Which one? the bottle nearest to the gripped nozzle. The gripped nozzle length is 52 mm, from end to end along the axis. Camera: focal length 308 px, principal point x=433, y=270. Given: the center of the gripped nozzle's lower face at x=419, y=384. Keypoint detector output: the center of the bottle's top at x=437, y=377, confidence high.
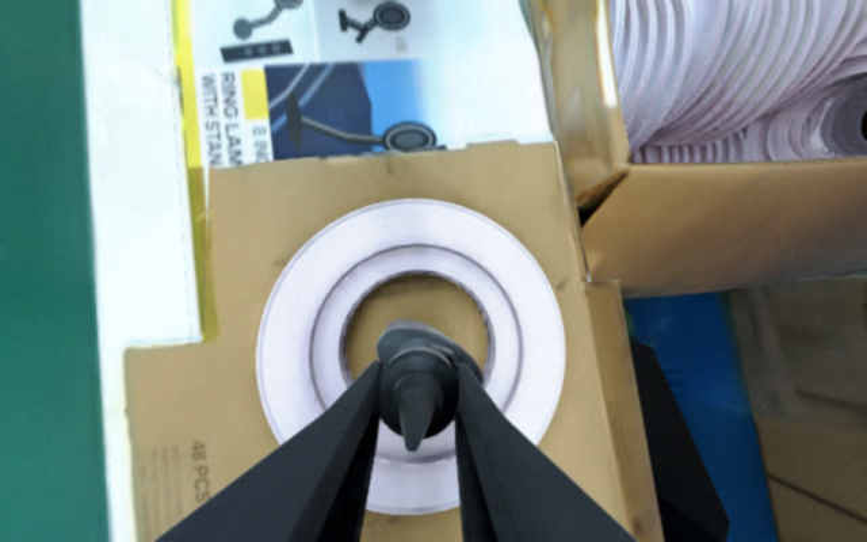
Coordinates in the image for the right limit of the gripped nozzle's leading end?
x=456, y=383
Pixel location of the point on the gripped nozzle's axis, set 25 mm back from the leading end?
x=416, y=404
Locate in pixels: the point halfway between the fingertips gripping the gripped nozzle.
x=419, y=376
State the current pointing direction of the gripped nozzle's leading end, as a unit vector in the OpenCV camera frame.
[-0.02, 0.15, 0.99]
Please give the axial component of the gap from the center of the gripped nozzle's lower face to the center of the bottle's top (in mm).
3
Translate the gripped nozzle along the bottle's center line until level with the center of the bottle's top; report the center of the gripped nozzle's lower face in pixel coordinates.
x=418, y=381
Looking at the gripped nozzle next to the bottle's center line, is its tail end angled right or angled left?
left
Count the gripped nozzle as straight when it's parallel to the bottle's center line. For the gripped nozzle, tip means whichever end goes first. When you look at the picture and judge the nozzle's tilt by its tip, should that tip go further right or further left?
The tip should go further left.
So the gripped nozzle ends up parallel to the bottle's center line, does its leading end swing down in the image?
no
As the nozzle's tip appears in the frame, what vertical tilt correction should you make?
Tip tilted up
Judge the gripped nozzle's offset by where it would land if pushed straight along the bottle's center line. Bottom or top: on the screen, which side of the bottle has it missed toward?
bottom
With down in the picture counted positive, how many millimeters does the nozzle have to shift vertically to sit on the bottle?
-1 mm
